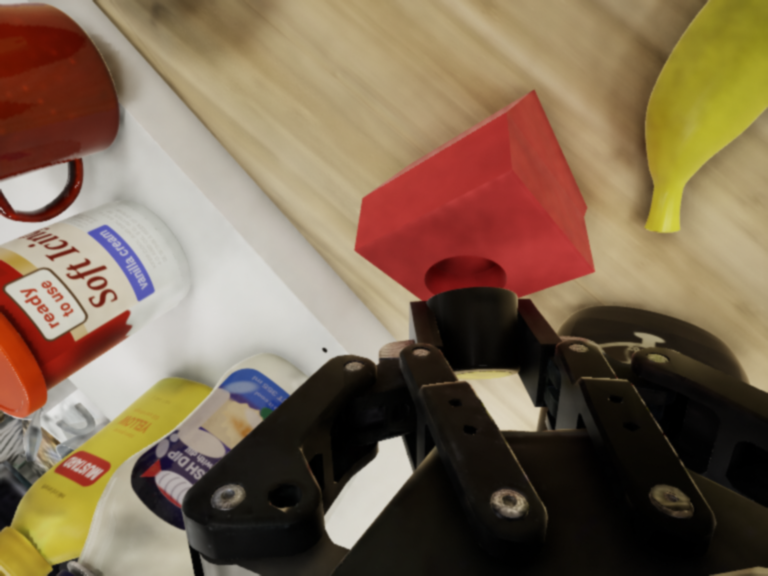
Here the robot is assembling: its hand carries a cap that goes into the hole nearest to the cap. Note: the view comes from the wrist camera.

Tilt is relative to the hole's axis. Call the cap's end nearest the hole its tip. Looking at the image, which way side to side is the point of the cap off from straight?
Left
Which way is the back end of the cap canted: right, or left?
It's canted right.
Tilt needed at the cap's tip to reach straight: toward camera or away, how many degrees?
Away, 17°
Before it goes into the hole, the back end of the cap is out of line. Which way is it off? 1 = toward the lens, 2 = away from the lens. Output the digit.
2
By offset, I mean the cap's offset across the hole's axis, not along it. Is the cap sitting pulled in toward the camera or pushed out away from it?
Pulled in toward the camera, 24 mm.
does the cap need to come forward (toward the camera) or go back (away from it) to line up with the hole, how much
back, 24 mm
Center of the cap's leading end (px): [471, 300]
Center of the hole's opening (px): [465, 280]
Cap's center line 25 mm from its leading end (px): [477, 371]
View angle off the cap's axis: 74°
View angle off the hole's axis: 55°
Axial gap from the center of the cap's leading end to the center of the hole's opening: 26 mm
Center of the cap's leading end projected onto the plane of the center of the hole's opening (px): [469, 244]
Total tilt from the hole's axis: 17°
